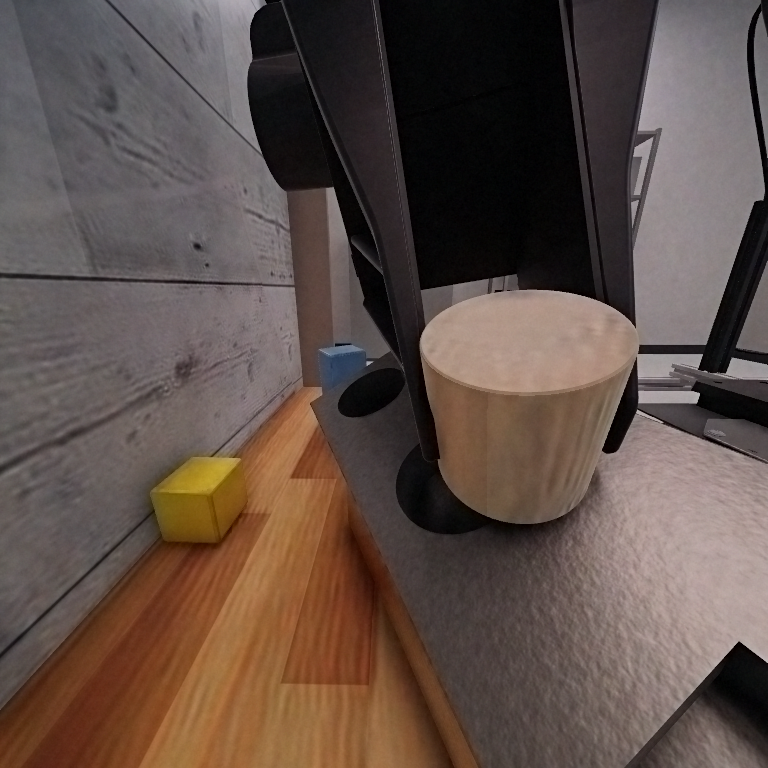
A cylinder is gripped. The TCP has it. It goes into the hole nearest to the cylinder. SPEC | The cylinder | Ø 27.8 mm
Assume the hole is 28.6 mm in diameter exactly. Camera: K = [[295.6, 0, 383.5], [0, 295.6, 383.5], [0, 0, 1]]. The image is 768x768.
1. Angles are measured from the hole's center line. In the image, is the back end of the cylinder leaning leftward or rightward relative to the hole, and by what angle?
Rightward, 12°

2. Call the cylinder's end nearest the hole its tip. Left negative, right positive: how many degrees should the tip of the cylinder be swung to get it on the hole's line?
12°

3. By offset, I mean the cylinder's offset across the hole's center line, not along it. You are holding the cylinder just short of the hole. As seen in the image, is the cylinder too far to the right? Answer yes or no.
Yes

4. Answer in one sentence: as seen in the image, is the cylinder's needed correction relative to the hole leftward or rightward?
Its needed correction is leftward.

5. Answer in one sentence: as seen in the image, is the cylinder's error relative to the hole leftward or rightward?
Its error is rightward.

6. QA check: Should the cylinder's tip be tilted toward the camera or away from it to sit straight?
The tip should be tilted 5° toward the camera.

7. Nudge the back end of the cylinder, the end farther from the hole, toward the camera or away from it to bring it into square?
Away from it

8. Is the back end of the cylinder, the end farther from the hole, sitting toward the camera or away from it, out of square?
Toward the camera

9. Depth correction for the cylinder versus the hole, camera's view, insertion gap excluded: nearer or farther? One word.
farther

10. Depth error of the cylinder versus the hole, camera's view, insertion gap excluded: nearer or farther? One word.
nearer
